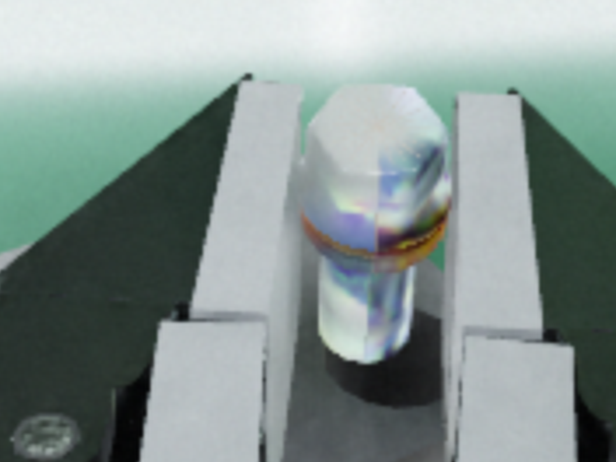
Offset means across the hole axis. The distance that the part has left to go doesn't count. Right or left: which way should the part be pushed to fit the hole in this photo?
It should be pushed to the right.
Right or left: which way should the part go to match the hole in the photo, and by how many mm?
Right, 3.5 mm
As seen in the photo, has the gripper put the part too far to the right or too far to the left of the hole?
It has put it too far to the left.
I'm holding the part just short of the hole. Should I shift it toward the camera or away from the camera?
I should shift it toward the camera.
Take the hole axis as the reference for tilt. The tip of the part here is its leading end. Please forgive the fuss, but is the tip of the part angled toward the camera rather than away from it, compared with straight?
No
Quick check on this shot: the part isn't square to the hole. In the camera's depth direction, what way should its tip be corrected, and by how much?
Toward the camera, 13°
